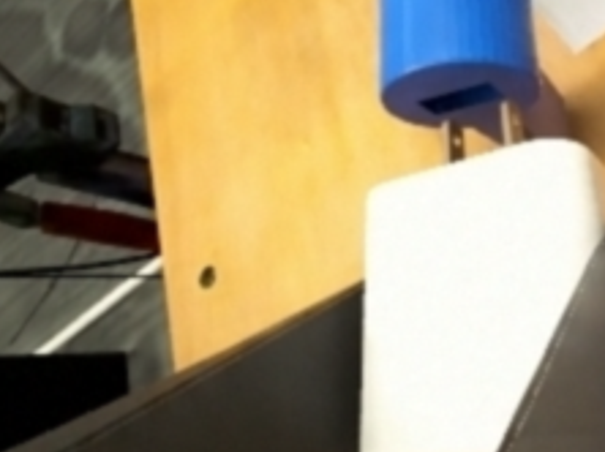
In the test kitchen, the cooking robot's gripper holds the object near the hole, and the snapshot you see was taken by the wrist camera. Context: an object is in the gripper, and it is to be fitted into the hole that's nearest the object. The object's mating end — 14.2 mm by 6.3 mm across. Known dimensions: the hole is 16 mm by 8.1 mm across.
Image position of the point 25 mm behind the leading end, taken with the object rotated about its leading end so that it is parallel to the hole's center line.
(489, 241)

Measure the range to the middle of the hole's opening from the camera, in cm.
11.0 cm

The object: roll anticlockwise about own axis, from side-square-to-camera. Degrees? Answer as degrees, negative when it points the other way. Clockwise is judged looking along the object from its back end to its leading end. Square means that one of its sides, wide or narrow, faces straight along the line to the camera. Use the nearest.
+25.5

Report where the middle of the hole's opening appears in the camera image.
(460, 99)

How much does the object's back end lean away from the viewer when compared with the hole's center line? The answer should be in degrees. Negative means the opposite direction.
-7.0

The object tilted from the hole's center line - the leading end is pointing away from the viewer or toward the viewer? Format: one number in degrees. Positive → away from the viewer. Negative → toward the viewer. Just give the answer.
+7.0

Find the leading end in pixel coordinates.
(480, 113)

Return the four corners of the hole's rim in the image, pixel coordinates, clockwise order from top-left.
(415, 102), (488, 82), (505, 97), (436, 115)

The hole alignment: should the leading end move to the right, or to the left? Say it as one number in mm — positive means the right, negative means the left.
-3.8

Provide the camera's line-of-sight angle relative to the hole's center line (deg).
65.4

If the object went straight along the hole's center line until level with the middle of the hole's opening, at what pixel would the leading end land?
(479, 97)
